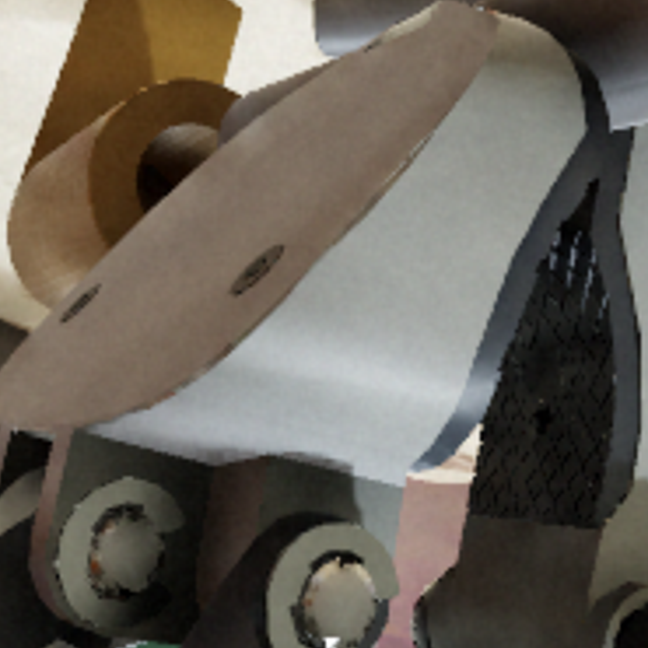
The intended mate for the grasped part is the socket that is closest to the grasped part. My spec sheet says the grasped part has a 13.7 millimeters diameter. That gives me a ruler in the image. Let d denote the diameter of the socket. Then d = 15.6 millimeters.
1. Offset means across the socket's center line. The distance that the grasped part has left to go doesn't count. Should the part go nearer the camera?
Yes
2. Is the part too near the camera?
No
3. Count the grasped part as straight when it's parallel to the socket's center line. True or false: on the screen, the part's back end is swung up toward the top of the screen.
False
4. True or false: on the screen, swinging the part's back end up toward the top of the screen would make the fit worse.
False
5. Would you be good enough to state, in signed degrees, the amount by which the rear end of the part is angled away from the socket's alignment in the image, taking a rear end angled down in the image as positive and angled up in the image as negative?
+4°
